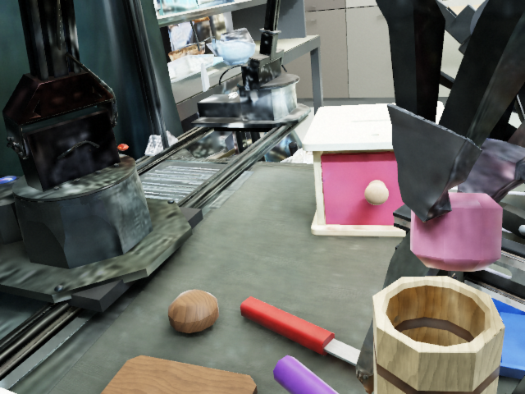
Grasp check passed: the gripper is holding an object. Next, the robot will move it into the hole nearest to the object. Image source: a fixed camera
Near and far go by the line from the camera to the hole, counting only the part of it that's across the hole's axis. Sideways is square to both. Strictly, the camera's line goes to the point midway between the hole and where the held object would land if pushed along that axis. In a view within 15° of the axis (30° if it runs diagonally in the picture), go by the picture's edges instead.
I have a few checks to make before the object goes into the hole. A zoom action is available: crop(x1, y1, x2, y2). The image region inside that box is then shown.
crop(275, 130, 525, 380)
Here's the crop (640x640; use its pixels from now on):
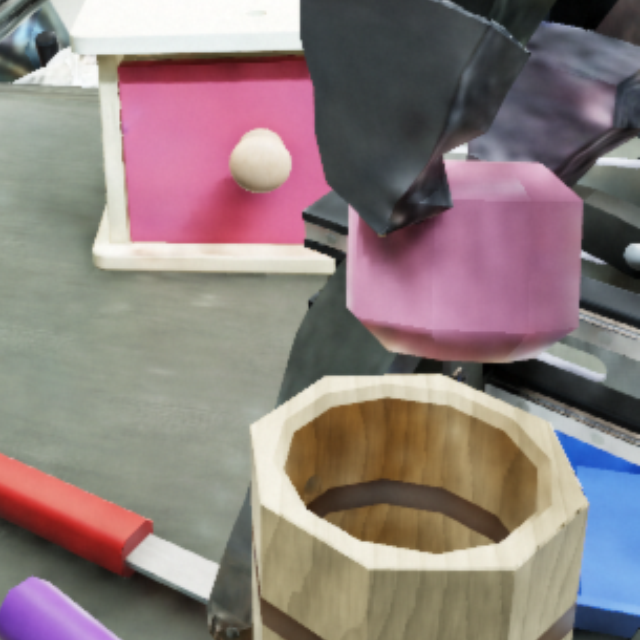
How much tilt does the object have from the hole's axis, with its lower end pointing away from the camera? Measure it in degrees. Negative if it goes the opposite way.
-24
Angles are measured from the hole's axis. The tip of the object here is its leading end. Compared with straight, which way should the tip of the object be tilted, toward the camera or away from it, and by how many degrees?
Away from the camera, 24°
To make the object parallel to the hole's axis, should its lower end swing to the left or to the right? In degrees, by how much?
Left, 1 deg
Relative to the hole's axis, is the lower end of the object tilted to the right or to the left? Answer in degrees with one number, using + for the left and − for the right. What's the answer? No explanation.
-1
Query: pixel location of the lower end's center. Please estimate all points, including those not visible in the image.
[455, 349]
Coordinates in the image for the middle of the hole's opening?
[410, 462]
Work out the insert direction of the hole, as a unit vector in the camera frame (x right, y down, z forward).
[0.11, 0.91, 0.41]
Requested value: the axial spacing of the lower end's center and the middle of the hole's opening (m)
0.0184 m
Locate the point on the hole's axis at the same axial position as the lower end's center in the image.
[415, 350]
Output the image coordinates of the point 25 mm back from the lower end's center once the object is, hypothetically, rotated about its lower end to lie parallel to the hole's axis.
[466, 179]
